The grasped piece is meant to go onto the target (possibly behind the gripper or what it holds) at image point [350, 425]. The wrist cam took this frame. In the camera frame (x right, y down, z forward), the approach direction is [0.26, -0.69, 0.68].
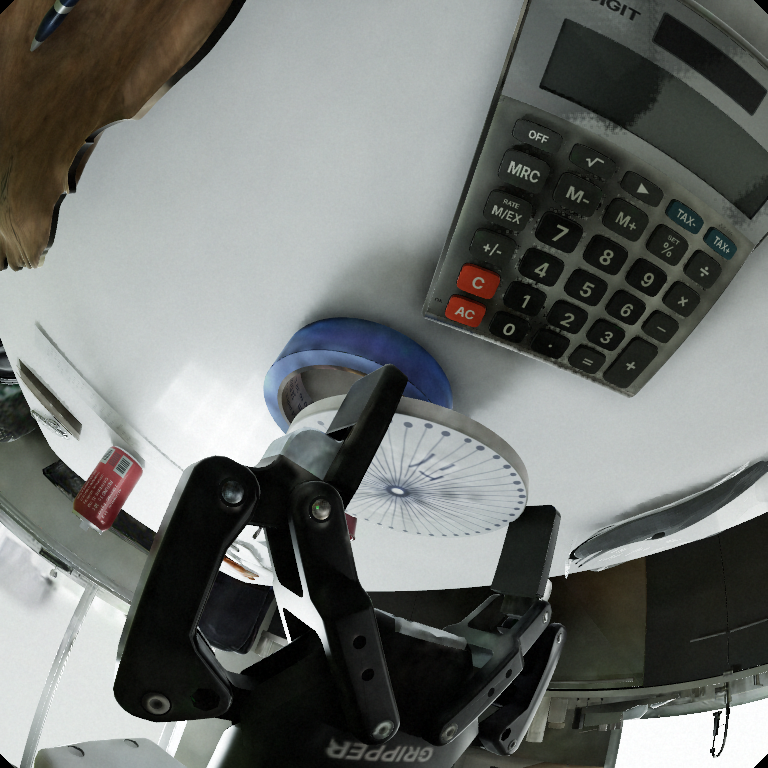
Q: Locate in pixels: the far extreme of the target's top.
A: (340, 470)
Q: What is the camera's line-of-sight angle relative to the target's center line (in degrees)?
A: 55
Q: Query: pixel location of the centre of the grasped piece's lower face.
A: (404, 474)
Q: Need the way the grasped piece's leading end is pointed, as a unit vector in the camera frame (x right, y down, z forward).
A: [0.27, -0.71, 0.65]
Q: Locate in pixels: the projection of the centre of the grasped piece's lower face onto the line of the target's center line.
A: (331, 469)
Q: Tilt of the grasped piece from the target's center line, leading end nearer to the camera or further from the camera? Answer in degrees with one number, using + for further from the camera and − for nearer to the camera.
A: -2
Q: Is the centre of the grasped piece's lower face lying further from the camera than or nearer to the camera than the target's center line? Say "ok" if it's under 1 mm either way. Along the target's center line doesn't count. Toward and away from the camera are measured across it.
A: Nearer
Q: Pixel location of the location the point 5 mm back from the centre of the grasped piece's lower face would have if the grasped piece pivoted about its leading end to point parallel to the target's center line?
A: (402, 484)
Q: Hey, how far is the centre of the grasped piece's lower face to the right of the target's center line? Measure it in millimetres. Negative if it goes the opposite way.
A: 30.8
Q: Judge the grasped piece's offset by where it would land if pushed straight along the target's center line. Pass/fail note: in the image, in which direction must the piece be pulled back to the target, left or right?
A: Left
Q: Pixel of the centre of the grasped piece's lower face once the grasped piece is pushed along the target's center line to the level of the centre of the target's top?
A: (418, 425)
